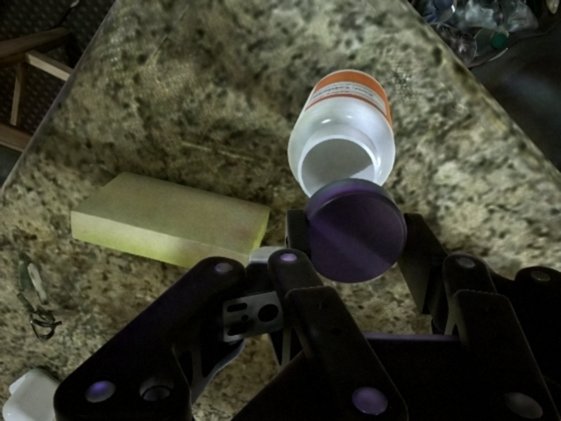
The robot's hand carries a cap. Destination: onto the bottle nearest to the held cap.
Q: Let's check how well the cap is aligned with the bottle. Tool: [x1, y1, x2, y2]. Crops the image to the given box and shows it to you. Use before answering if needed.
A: [280, 120, 480, 320]
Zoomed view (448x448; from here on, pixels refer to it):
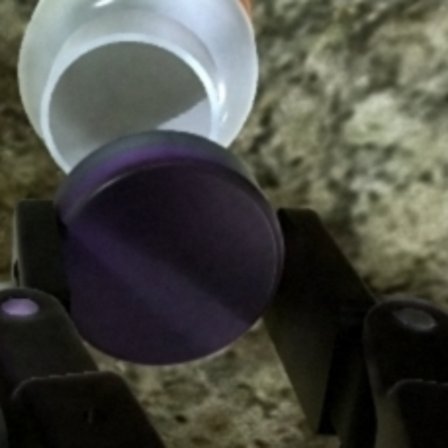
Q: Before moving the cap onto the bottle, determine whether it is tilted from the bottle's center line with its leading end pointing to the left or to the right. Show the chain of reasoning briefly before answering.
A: Leading end at [154, 233]
10 mm back along its center line: [164, 259]
If it were straight, that would be at [152, 262]
The difference has a component of 11.4 px to the right
At about 5.99 px/mm, that's 11.4 / 5.99 = 1.9 mm
Its back end leans asin(1.9 / 10) = 11° that way, so its leading end points to the left
Answer: Left
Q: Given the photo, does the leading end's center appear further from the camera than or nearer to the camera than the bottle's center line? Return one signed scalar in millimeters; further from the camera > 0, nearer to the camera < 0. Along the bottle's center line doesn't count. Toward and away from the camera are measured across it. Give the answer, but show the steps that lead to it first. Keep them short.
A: Leading end at [154, 233], bottle at [128, 119]
Gap along the axis ≈ 19.7 mm
Pushed straight on, it lands at [158, 183]
Its miss has a component of 60.5 px further from the camera
Scale that way ≈ 4.73 px/mm
Offset = 60.5 / 4.73 = 12.8 mm
Answer: +12.8
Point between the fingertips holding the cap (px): [156, 251]
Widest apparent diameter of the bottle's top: 180 px
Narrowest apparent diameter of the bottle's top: 165 px
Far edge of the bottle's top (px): [120, 199]
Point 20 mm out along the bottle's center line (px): [121, 164]
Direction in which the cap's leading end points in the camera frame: [-0.02, -0.42, 0.91]
